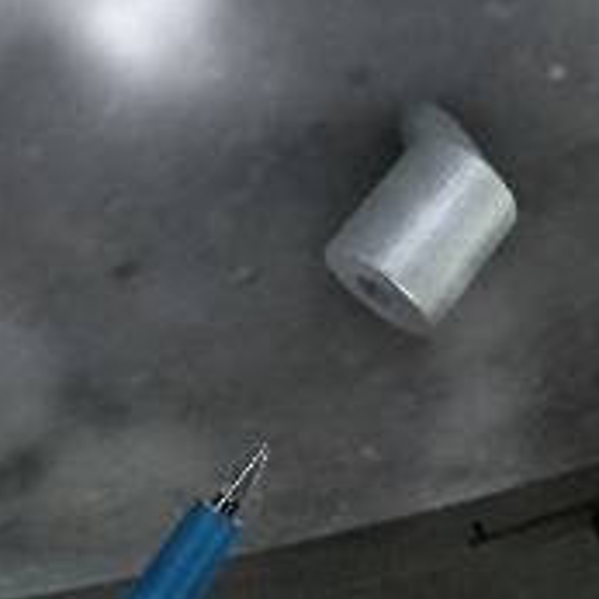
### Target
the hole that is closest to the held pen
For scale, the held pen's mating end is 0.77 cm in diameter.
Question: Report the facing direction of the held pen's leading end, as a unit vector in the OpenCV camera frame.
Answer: [0.55, -0.83, 0.15]

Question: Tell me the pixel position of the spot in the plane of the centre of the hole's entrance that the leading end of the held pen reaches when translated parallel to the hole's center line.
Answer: [384, 295]

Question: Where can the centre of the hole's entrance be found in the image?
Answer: [376, 292]

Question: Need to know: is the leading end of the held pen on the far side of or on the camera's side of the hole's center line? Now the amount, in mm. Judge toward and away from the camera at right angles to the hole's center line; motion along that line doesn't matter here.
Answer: Hard to tell from this view: somewhere between 5.0 mm to the camera's side and 6.0 mm to the far side. A closer look or another angle would help.

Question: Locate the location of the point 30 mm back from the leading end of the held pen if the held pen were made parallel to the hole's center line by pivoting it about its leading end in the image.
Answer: [158, 572]

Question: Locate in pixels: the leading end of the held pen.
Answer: [264, 444]

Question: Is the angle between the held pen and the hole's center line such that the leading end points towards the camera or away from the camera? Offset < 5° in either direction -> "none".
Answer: none

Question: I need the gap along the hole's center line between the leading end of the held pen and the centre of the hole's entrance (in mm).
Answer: 35.1 mm

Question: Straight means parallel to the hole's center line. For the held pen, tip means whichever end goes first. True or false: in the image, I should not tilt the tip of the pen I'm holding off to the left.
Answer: True

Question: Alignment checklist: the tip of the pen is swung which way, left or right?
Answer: left
